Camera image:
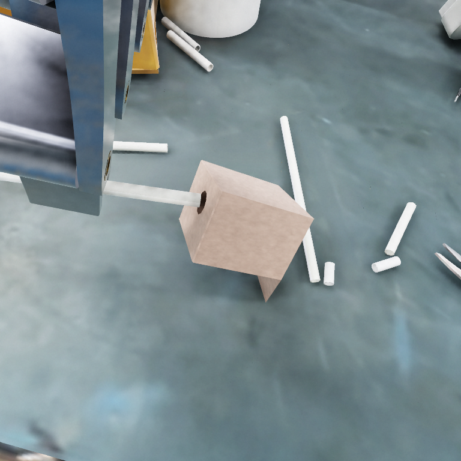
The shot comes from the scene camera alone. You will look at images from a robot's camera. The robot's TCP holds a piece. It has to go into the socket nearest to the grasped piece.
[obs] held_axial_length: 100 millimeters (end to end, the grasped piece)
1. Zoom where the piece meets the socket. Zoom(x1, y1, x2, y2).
zoom(140, 140, 250, 250)
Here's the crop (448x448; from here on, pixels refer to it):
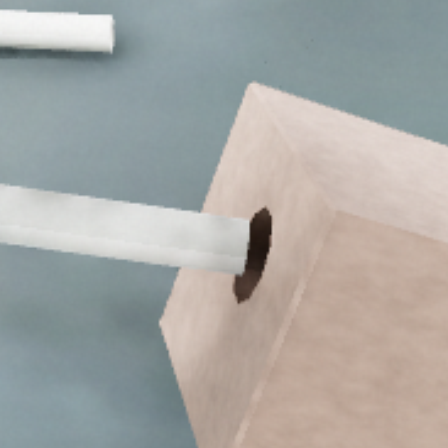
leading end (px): (245, 247)
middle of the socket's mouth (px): (252, 255)
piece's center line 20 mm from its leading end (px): (33, 218)
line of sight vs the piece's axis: 86.2°
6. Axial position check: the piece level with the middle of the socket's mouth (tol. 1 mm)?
yes
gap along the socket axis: 0.8 mm
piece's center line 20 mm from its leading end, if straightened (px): (40, 190)
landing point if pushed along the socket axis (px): (253, 249)
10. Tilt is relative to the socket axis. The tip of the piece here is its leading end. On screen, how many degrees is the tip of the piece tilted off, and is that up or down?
7.6°, up
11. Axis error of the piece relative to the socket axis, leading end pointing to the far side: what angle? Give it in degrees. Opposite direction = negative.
-13.7
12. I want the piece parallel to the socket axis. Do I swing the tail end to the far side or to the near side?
near side
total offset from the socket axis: 0.5 mm
